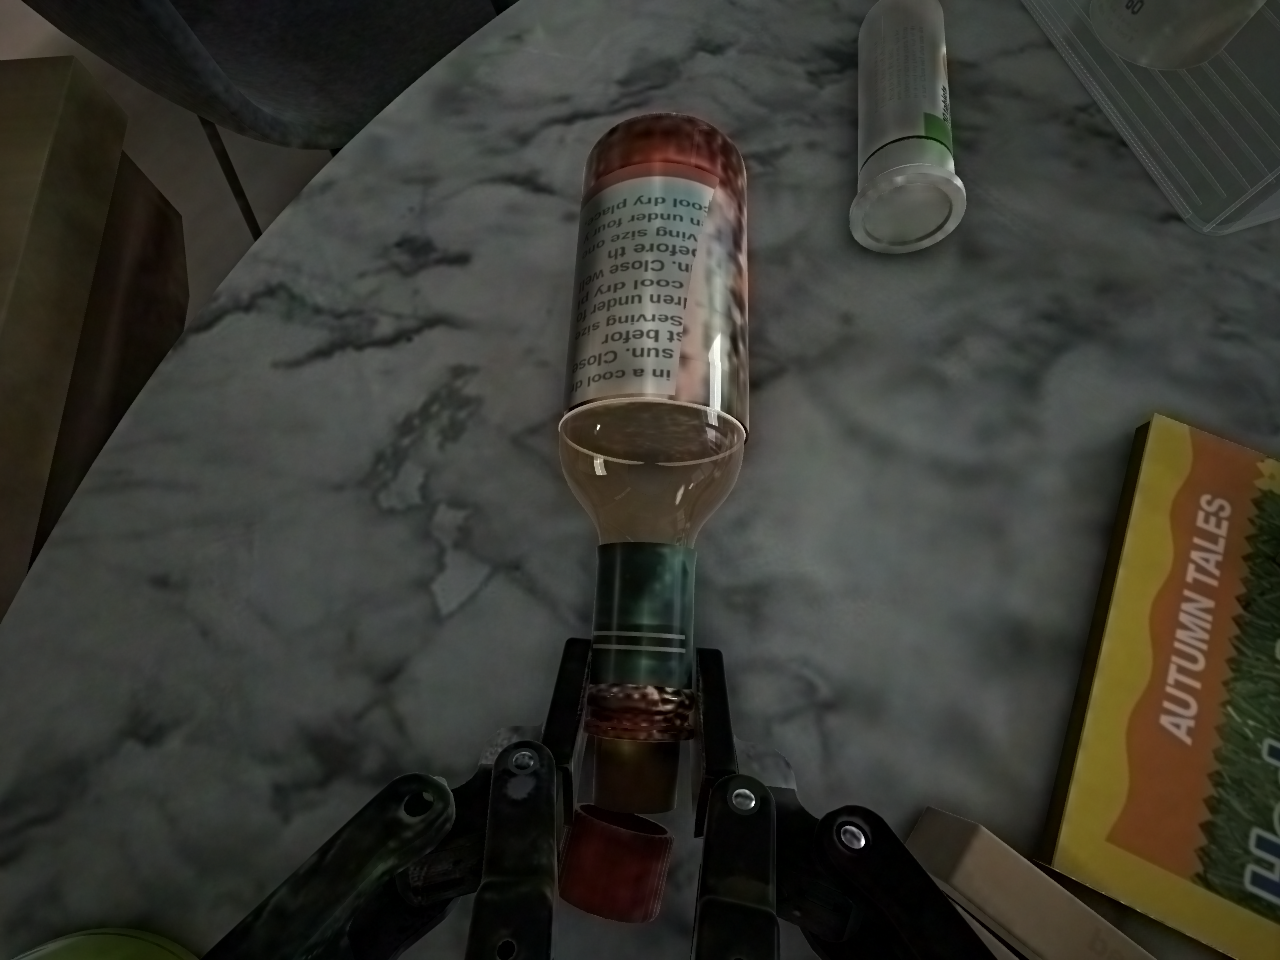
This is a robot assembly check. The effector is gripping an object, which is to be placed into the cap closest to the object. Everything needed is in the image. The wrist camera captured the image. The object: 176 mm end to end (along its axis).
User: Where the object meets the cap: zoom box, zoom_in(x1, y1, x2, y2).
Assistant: zoom_in(390, 510, 810, 930)
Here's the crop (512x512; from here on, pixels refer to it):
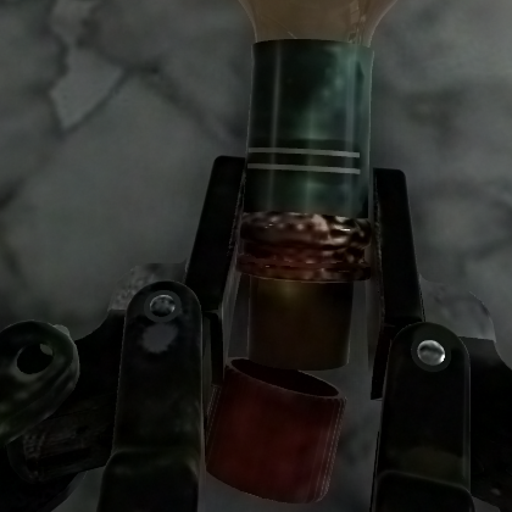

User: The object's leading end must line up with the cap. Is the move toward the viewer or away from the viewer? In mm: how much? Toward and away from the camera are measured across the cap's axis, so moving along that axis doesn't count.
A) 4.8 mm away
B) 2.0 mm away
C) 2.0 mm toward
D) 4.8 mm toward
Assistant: D

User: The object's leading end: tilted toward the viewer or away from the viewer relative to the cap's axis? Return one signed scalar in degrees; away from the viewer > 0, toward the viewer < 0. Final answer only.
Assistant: 3

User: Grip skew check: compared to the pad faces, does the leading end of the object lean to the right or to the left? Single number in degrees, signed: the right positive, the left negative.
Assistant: 1

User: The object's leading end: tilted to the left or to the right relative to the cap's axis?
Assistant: right

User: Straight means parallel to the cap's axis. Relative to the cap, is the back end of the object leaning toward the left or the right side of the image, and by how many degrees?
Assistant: Toward the left side, 12 degrees

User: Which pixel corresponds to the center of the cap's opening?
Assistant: (284, 377)

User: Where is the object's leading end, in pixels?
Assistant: (297, 359)

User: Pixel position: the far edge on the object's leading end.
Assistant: (299, 349)

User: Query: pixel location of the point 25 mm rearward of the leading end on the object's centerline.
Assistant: (304, 219)

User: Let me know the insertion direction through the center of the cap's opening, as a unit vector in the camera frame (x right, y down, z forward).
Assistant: [-0.25, 0.92, -0.31]

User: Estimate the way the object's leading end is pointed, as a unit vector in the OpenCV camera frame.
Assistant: [-0.05, 0.96, -0.28]

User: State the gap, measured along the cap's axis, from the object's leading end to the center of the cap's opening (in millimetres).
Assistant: 2.7

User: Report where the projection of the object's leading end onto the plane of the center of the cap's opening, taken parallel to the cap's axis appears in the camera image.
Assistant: (294, 375)

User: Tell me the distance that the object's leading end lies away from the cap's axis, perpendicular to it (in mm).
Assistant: 5.1
